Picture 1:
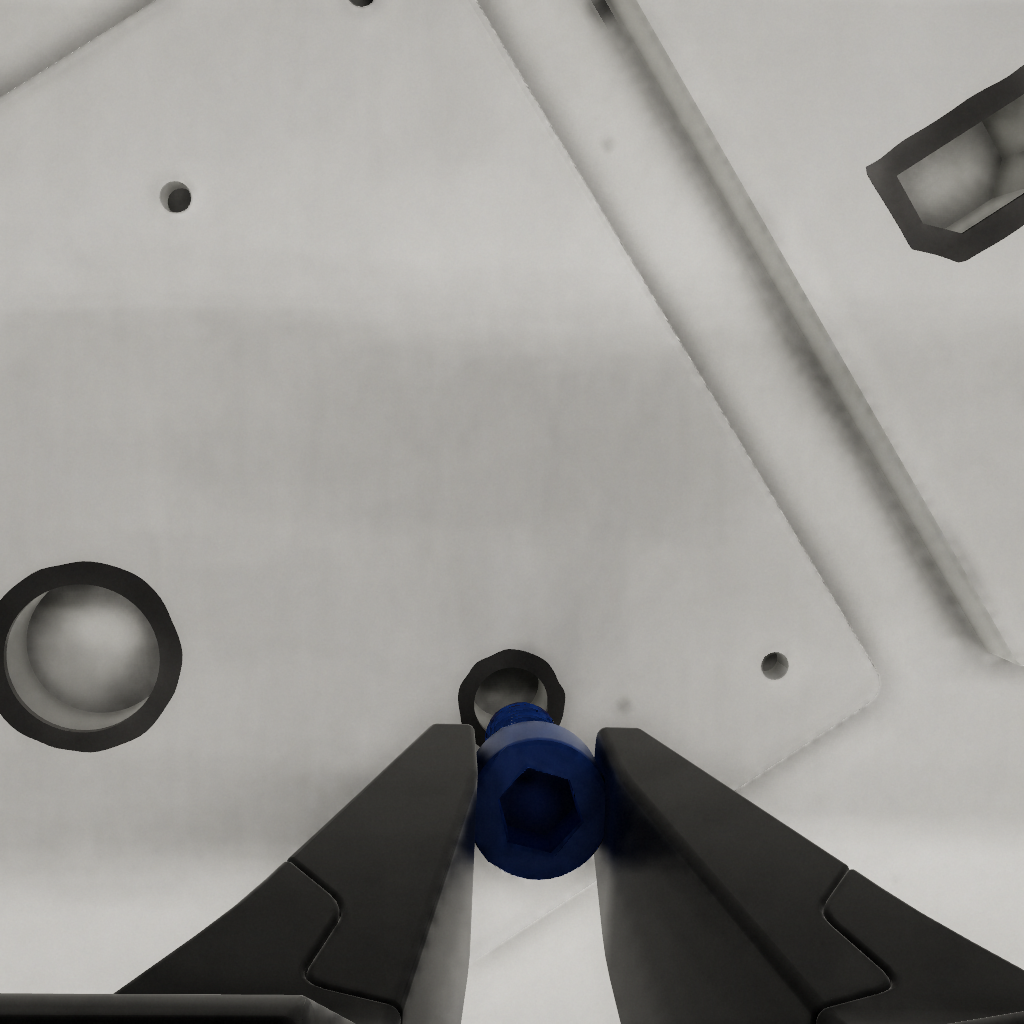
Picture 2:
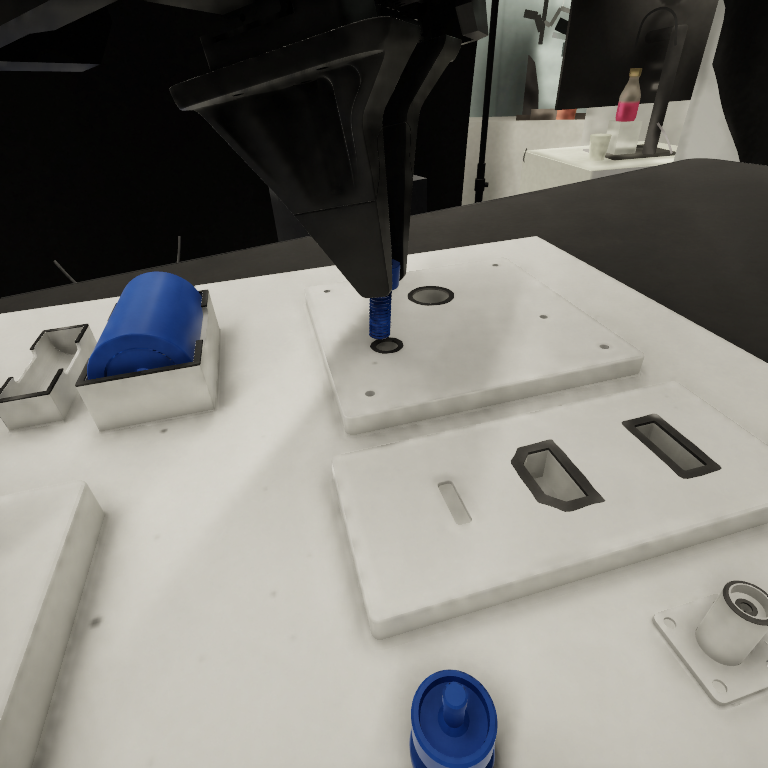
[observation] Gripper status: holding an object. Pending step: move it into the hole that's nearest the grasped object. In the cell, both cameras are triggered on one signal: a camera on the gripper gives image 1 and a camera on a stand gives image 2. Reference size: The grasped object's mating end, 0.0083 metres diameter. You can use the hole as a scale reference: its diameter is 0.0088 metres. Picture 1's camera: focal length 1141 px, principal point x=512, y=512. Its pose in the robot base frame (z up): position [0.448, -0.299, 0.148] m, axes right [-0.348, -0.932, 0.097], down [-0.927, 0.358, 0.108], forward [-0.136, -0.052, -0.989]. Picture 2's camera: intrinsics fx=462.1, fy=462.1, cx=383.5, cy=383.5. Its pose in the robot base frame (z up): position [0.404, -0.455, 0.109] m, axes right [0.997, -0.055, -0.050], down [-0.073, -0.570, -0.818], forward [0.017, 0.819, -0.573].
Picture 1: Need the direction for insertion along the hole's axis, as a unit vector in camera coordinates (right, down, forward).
[-0.10, -0.11, 0.99]
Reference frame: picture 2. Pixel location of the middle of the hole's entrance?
x=386, y=345
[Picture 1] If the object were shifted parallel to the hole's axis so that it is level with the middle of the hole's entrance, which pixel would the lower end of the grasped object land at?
x=516, y=724
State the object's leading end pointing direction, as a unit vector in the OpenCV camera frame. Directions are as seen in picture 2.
[-0.04, 0.83, 0.56]
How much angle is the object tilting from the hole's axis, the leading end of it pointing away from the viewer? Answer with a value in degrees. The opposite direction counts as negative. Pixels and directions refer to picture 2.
-1
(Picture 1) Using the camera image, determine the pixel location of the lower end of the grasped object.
x=520, y=736
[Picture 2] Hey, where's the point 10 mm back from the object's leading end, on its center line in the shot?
x=380, y=311
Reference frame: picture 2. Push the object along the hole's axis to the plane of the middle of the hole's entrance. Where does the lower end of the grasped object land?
x=380, y=345
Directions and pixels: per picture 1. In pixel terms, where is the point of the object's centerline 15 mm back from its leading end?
x=530, y=770
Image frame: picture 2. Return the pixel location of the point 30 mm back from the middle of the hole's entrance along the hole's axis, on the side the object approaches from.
x=383, y=272
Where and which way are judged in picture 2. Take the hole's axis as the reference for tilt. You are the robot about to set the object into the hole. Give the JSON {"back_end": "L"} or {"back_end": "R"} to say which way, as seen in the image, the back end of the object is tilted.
{"back_end": "R"}
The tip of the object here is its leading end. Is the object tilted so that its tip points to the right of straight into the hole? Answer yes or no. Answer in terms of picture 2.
no
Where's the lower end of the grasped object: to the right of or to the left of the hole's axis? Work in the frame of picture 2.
Left
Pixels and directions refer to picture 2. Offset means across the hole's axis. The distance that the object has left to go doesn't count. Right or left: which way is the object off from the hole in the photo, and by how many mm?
Left, 2.6 mm
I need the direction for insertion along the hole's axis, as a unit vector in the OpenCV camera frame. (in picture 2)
[0.05, 0.82, 0.57]
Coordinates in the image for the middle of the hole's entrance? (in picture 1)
x=511, y=704
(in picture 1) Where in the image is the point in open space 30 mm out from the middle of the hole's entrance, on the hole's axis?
x=542, y=793
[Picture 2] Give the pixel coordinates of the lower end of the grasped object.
x=379, y=335
